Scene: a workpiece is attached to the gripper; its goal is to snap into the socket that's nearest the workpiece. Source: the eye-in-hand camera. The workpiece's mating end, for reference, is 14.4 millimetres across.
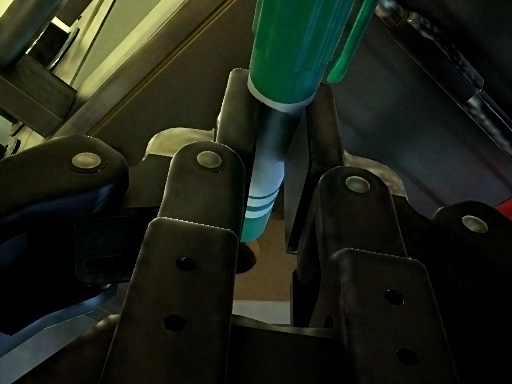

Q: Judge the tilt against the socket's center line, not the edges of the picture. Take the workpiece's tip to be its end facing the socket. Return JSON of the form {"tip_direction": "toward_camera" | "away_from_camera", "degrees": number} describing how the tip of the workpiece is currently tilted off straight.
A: {"tip_direction": "away_from_camera", "degrees": 4}
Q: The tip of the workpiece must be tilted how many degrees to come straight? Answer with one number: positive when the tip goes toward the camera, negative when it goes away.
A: +4°
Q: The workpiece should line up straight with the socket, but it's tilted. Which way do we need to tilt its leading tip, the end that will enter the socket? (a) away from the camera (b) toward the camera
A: b
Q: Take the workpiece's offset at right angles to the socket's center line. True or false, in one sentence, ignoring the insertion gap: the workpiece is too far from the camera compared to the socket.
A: True, it is too far from the camera.
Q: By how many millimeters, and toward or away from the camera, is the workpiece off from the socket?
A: 4 mm away from the camera.
